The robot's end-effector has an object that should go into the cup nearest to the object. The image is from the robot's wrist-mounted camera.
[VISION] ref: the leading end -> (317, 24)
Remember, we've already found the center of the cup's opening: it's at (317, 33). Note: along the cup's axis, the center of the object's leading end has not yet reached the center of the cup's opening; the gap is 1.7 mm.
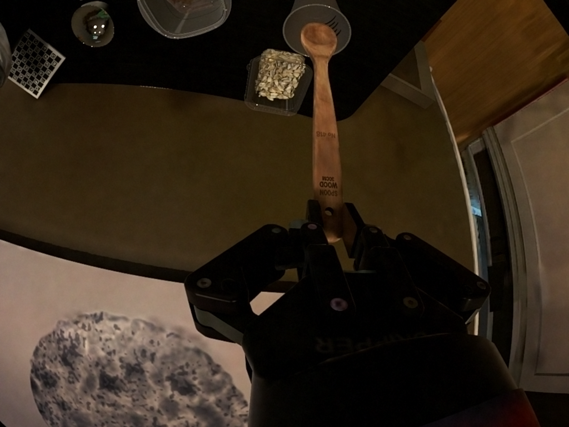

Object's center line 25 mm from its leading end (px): (318, 31)
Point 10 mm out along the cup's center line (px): (317, 36)
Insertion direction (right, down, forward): [0.06, -0.95, 0.31]
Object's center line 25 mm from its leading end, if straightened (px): (318, 32)
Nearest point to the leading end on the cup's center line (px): (317, 33)
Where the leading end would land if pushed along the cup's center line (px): (317, 23)
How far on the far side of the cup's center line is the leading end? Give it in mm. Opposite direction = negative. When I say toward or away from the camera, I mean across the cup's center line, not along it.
-16
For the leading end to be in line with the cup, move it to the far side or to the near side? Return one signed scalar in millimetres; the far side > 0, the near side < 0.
16
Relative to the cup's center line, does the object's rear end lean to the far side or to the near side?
Near side
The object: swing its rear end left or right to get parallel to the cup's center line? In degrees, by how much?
1° left
